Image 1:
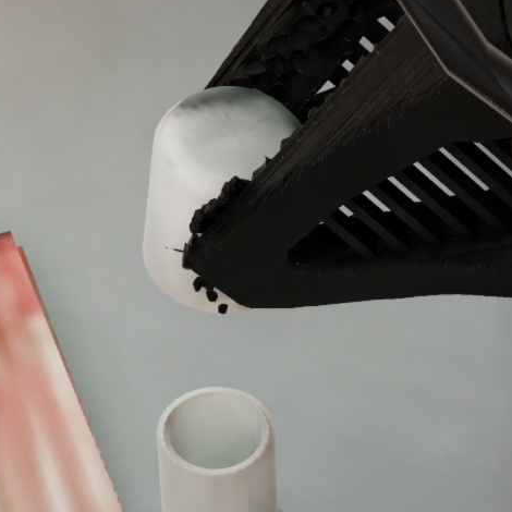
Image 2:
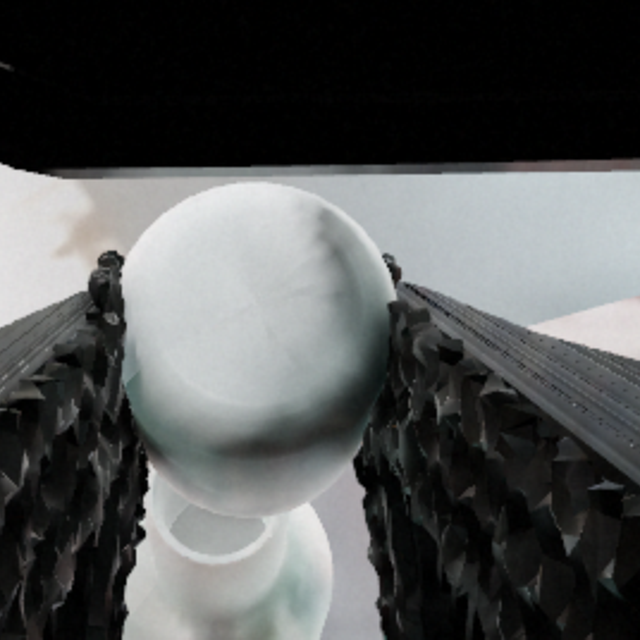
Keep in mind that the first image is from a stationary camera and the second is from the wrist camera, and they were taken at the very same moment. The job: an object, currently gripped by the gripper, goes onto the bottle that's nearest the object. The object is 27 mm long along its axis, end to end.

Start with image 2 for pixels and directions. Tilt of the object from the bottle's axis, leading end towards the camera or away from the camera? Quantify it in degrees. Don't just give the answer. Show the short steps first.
Leading end at (251, 393)
20 mm back along its center line: (254, 330)
If it were straight, that would be at (257, 305)
The difference has a component of 24.0 px towards the camera
At about 10.88 px/mm, that's 24.0 / 10.88 = 2.2 mm
Its tail end leans asin(2.2 / 20) = 6° that way, so its leading end points away from the camera
Answer: 6° away
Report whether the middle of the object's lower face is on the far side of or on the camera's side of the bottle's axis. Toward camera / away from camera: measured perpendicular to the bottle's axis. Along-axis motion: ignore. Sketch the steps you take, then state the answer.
Image 2: leading end at (251, 393), bottle at (217, 494)
Image 1: leading end at (219, 254), bottle at (215, 432)
Let g be the gap along the axis, d the offset away from image 2's camera, and s the offset to the right in image 2
s ≈ 3.4 mm
In image 2 it looks 9.3 mm out along the axis: 0.29 g + 0.96 d - 0.03 s = 9.3
In image 1 it looks 27.2 mm out along the axis: 0.63 g + 0.02 d + 0.78 s = 27.2
Solving: g = 39.0 mm, d = -2.0 mm
Answer: Camera's side
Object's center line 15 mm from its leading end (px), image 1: (227, 189)
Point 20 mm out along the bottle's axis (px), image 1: (211, 352)
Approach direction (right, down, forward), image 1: [0.08, 0.67, 0.74]
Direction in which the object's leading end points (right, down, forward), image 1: [-0.03, 0.66, 0.75]
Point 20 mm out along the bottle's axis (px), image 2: (218, 439)
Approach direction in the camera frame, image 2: [-0.07, 0.59, 0.80]
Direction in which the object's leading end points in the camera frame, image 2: [-0.07, 0.50, 0.86]
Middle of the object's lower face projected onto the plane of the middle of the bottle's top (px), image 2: (244, 510)
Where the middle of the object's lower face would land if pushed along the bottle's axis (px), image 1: (227, 415)
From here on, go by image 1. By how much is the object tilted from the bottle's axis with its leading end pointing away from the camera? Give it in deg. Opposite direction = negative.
1
